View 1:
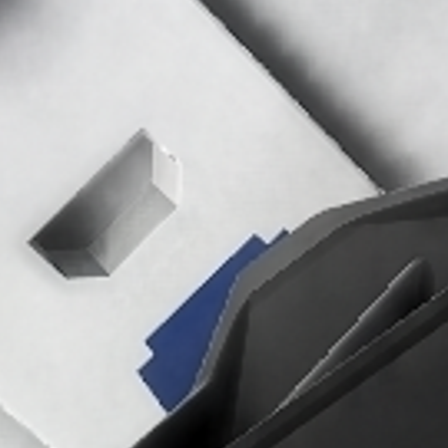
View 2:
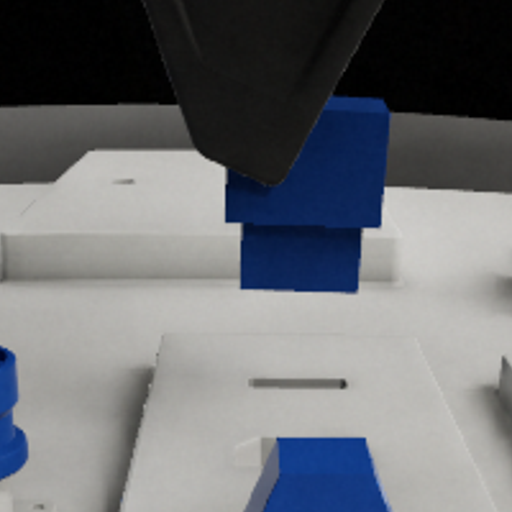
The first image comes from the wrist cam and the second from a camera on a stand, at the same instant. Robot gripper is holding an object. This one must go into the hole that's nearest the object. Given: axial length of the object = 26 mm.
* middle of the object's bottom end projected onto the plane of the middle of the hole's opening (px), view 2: (293, 429)
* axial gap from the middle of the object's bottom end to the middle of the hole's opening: 23.1 mm
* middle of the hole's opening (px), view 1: (115, 213)
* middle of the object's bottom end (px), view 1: (223, 311)
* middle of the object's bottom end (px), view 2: (298, 282)
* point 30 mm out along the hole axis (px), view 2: (307, 247)
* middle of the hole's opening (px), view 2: (300, 450)
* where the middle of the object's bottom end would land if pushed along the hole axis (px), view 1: (163, 251)
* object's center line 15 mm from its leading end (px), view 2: (303, 180)
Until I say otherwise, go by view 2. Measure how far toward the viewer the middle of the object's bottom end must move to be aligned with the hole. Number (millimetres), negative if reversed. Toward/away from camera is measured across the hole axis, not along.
7.6
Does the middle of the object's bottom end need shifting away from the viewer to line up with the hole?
no
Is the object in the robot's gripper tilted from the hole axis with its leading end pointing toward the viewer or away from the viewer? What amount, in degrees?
away, 4 degrees
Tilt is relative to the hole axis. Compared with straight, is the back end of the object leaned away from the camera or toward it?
Toward the camera
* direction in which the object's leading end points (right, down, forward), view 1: [-0.32, -0.23, 0.92]
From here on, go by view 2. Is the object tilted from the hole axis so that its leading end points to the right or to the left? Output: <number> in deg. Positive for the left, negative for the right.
1
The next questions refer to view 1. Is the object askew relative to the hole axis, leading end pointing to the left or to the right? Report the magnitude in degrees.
right, 3 degrees
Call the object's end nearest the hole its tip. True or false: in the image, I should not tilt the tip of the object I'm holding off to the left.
False
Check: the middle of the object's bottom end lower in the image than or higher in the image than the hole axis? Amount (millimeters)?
lower, 5.3 mm
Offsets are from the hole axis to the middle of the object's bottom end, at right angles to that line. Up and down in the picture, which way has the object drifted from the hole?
Down
